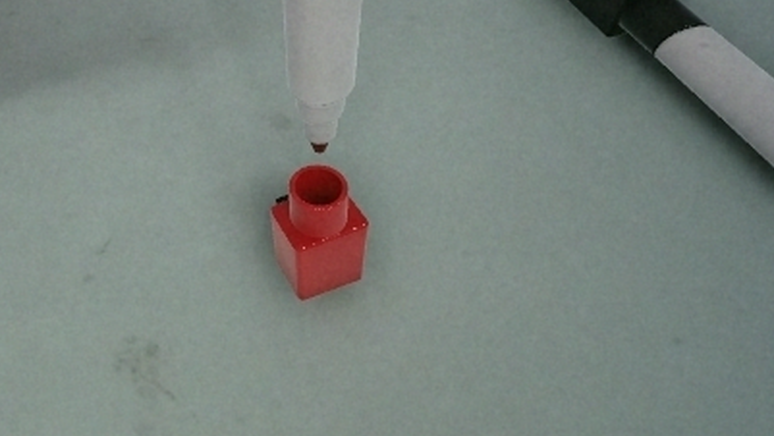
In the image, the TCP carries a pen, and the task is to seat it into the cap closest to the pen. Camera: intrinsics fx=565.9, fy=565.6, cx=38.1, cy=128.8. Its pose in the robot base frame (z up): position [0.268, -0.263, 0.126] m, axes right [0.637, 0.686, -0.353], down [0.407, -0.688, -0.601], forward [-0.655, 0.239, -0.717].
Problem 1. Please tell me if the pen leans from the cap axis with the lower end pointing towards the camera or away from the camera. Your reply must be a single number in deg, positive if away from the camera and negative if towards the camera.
1
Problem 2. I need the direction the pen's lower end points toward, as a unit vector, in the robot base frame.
[-0.01, 0.01, -1.00]
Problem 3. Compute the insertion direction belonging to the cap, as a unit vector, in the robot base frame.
[0.00, 0.00, -1.00]
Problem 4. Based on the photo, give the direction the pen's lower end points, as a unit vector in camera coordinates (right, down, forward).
[0.35, 0.59, 0.73]
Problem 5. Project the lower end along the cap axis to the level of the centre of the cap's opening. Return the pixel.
[319, 158]
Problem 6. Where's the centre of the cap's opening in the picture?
[318, 186]
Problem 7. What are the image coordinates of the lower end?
[319, 150]
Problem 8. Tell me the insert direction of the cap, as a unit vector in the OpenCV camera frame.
[0.35, 0.60, 0.72]
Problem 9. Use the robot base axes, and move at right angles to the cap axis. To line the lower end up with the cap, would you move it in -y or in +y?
-y
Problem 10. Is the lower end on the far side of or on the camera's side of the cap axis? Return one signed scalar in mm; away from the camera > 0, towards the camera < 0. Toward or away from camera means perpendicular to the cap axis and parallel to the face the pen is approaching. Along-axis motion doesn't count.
5.9
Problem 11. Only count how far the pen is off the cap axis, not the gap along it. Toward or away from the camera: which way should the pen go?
Toward the camera
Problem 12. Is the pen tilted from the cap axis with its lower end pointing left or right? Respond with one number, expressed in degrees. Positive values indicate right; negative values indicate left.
0
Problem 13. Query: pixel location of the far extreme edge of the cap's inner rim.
[318, 168]
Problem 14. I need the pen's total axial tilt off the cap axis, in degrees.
1°
